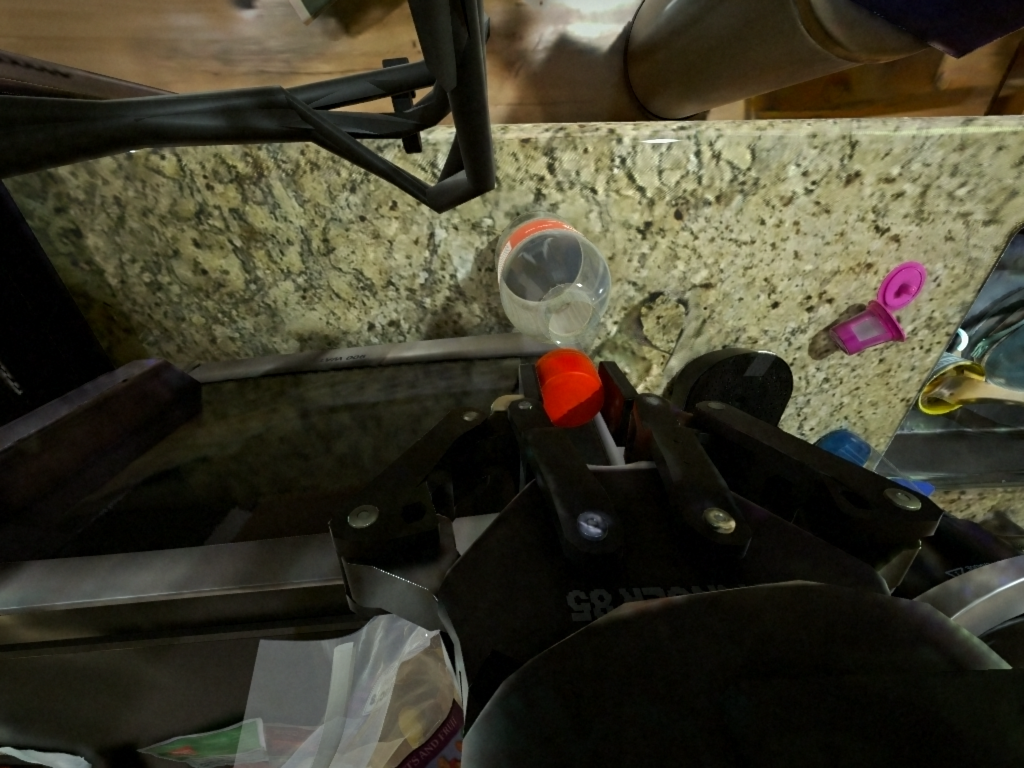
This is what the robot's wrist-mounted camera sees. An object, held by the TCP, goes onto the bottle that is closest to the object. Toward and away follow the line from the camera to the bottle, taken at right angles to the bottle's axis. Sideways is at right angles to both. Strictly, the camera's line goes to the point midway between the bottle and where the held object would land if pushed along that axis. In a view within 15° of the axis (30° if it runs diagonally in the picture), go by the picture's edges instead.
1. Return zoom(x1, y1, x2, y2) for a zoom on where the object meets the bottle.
zoom(420, 290, 640, 510)
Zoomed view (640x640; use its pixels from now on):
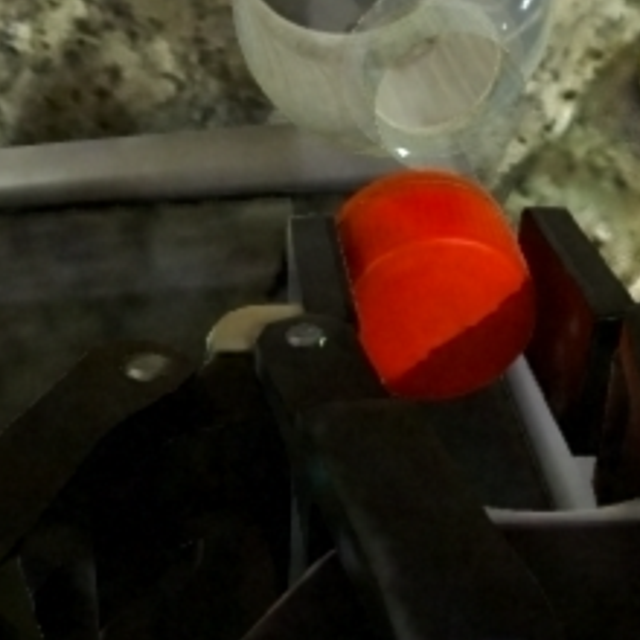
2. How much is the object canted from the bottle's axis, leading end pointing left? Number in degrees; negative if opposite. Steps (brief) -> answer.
Leading end at [416, 255]
10 mm back along its center line: [427, 288]
If it were straight, that would be at [427, 286]
The difference has a component of 0.8 px left
At about 6.69 px/mm, that's 0.8 / 6.69 = 0.1 mm
Its rear end leans asin(0.1 / 10) = 1° that way, so its leading end points right
So: -1
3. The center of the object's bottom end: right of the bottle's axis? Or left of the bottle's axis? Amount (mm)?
14.3 mm left
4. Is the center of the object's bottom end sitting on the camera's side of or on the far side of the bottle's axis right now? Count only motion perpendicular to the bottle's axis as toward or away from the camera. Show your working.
Leading end at [416, 255], bottle at [433, 74]
Gap along the axis ≈ 34.6 mm
Pushed straight on, it lands at [386, 167]
Its miss has a component of 65.7 px away from the camera
Scale that way ≈ 5.05 px/mm
Offset = 65.7 / 5.05 = 13.0 mm
So: Far side
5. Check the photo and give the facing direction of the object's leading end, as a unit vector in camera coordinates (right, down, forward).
[-0.04, -0.52, 0.86]
